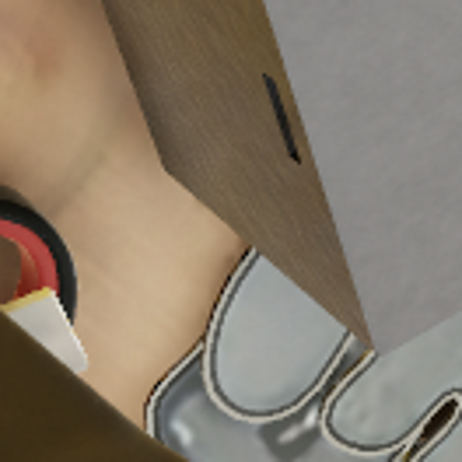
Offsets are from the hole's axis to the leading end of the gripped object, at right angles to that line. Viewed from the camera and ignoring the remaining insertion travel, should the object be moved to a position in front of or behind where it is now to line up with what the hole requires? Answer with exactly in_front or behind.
behind
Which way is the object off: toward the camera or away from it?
Toward the camera, 5.2 mm.
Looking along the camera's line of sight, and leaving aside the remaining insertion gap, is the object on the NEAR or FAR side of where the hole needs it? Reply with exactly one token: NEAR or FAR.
NEAR
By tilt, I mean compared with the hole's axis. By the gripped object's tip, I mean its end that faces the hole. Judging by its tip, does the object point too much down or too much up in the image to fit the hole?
down
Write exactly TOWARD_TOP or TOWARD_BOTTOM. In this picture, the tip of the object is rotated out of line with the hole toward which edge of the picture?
TOWARD_BOTTOM
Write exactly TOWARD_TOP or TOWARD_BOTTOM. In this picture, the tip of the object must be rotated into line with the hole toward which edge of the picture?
TOWARD_TOP
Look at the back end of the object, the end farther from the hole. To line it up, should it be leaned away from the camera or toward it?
Toward it
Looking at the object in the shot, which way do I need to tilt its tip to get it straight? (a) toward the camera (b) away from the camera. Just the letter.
b
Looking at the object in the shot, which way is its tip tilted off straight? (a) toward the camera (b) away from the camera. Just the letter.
a
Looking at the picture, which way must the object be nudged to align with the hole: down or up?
Up
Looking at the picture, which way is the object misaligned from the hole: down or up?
Down
